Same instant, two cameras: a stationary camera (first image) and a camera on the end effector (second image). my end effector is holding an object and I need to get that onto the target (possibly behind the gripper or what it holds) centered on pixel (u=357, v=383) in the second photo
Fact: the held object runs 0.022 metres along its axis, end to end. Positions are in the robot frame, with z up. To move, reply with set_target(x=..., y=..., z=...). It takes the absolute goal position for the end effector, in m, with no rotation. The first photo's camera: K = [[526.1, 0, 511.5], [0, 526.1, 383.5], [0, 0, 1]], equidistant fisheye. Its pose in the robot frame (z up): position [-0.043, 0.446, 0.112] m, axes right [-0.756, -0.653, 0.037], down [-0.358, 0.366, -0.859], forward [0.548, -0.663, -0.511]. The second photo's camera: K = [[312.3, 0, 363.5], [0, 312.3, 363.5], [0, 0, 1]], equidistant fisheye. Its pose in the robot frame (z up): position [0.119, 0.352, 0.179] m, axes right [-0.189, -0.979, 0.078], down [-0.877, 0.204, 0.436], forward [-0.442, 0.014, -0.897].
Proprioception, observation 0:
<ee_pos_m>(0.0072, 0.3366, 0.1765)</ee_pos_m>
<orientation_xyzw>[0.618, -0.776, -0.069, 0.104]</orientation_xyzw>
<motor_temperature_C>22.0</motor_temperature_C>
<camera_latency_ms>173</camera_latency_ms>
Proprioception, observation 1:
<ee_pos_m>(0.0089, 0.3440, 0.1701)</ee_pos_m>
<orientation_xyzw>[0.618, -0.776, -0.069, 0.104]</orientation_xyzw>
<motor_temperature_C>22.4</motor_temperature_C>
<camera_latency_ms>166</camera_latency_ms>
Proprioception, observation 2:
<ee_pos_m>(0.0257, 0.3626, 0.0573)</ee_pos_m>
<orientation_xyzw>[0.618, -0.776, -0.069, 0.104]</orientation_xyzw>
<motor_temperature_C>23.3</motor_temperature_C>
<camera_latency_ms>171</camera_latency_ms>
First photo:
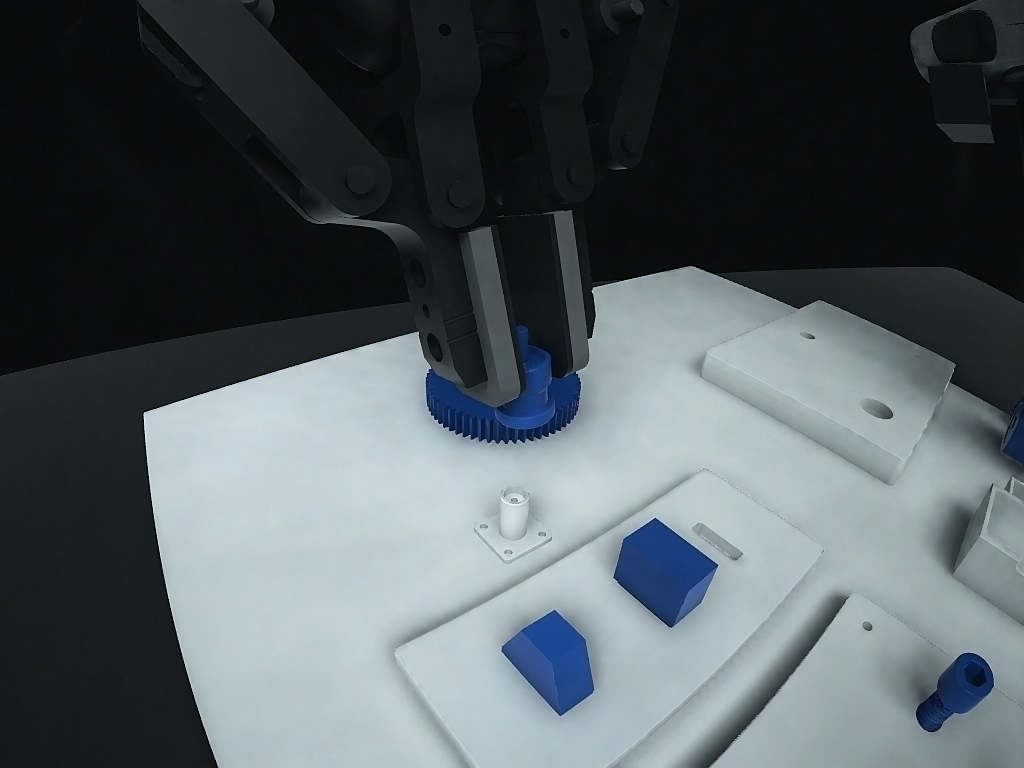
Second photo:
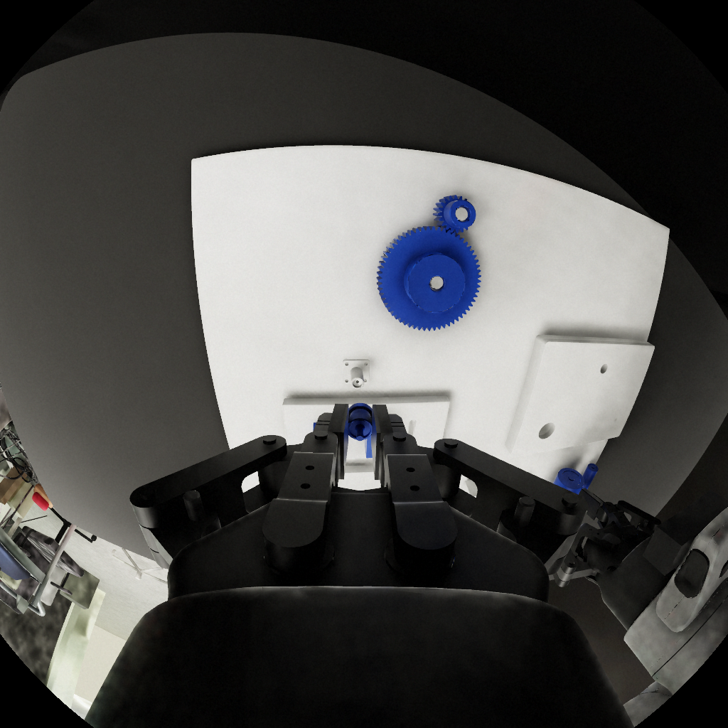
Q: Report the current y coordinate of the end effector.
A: 0.3626 m
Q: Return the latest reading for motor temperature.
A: 23.3 C
